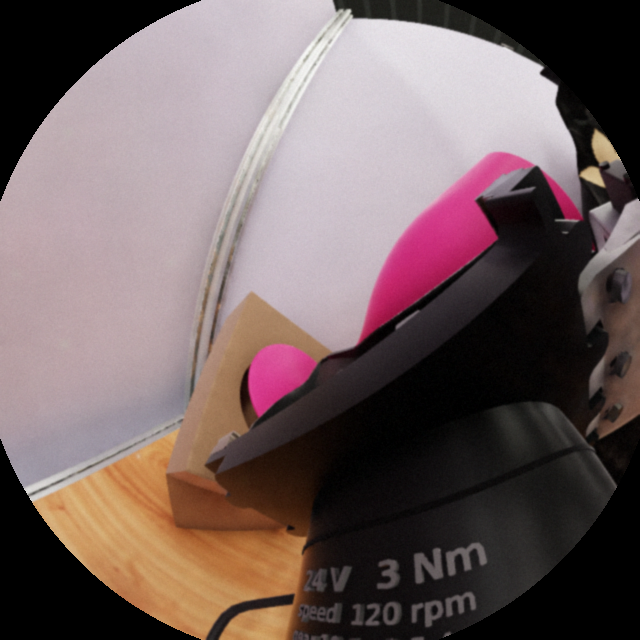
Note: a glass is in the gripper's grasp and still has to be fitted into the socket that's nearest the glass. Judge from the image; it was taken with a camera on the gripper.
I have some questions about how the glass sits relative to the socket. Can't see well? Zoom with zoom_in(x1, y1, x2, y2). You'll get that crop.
zoom_in(110, 280, 360, 530)
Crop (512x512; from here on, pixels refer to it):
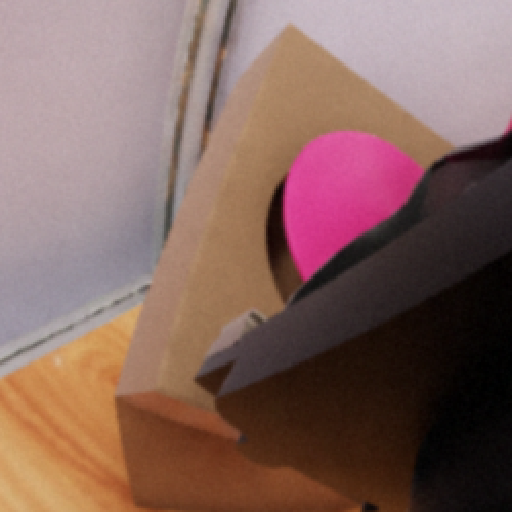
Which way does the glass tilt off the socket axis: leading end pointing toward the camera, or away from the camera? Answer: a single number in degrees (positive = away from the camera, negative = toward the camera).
+1
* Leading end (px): (385, 235)
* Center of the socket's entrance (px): (372, 259)
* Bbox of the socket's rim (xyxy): [266, 153, 453, 377]
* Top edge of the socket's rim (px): (318, 154)
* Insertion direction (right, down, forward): [-0.71, 0.54, 0.44]
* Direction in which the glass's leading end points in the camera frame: [-0.69, 0.55, 0.46]
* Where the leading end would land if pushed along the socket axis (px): (364, 246)
